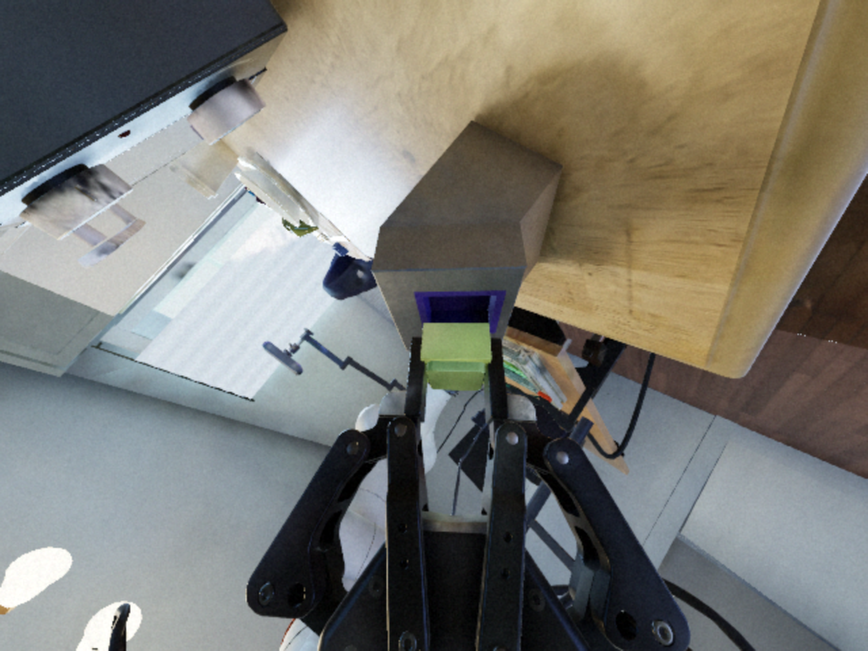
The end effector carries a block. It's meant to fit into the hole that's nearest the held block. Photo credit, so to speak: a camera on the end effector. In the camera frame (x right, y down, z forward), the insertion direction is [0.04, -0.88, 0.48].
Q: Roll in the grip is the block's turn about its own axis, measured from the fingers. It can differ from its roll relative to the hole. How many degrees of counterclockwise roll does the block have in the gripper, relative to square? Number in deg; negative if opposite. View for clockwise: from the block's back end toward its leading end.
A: 1
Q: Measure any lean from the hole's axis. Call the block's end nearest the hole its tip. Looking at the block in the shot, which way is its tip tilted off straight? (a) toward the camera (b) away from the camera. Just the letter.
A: b
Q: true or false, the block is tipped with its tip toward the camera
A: false
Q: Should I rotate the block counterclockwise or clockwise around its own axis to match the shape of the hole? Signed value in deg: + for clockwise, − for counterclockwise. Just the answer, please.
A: -1
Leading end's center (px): (455, 338)
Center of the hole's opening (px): (459, 315)
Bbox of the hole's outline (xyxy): [422, 295, 496, 330]
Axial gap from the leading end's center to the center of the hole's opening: 13.6 mm
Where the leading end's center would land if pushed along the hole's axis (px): (456, 316)
